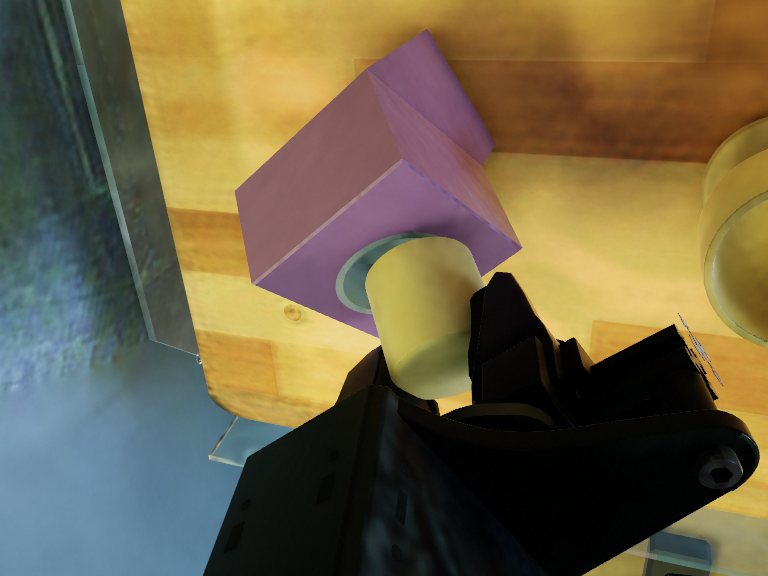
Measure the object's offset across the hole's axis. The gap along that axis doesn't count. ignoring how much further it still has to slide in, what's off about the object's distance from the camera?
it's too close
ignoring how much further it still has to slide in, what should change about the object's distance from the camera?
make it farther
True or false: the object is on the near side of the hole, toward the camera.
True
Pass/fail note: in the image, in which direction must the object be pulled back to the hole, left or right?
Left
